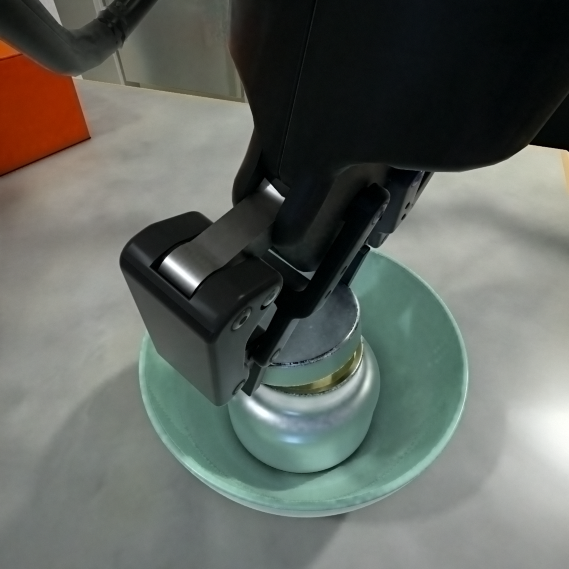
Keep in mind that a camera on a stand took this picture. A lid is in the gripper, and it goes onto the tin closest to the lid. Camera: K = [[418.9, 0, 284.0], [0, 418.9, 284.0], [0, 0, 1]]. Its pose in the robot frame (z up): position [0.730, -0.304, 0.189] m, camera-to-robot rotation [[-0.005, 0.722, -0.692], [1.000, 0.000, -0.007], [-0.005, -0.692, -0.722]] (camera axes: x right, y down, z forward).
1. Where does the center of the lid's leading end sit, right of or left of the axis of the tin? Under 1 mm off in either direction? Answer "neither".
left

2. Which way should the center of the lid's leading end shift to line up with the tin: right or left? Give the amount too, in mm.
right, 4.7 mm

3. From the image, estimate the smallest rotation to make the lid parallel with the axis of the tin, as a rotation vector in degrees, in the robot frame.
[-8, 7, 0]

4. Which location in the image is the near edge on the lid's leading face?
(289, 387)

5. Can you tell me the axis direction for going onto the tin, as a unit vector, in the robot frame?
[0.00, 0.00, -1.00]

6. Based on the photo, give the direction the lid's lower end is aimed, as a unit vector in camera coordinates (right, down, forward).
[0.14, 0.76, 0.63]

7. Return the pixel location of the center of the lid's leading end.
(293, 331)

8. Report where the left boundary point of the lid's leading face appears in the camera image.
(227, 335)

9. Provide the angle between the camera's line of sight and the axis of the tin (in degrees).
36 deg

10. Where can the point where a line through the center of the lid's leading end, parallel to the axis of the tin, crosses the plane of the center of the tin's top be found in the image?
(292, 338)

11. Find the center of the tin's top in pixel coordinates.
(302, 341)

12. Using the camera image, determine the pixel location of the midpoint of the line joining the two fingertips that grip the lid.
(284, 332)

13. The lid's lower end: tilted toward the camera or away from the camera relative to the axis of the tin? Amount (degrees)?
toward, 6 deg

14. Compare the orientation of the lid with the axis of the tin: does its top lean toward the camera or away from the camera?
away

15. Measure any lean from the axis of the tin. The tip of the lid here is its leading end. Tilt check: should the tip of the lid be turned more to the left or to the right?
left

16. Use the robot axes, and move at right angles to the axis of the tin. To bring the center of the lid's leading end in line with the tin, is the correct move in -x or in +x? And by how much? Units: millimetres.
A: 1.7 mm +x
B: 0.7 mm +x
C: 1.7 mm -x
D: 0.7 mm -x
A

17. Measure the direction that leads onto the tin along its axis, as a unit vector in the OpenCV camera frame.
[0.01, 0.69, 0.72]
